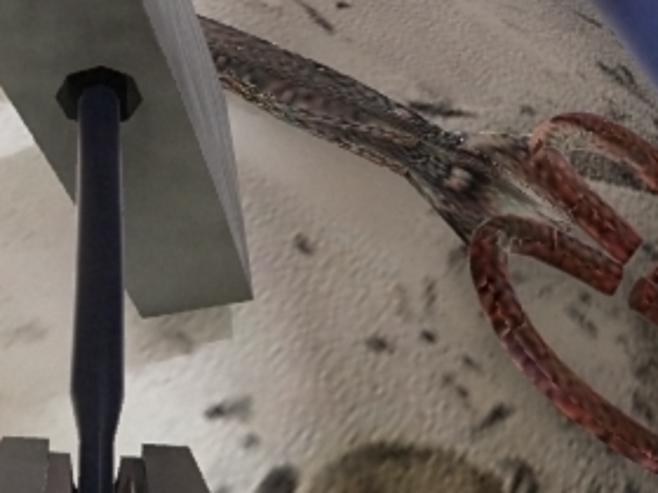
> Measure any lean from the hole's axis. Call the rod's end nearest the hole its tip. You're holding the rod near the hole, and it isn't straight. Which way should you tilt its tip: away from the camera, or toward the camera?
toward

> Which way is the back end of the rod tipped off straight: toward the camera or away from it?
The back end is tipped toward the camera.

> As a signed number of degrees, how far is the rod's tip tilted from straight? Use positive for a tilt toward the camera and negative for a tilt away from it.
-7°

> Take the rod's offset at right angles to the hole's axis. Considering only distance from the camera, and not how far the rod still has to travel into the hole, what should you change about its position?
Move it farther from the camera

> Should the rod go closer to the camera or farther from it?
Farther
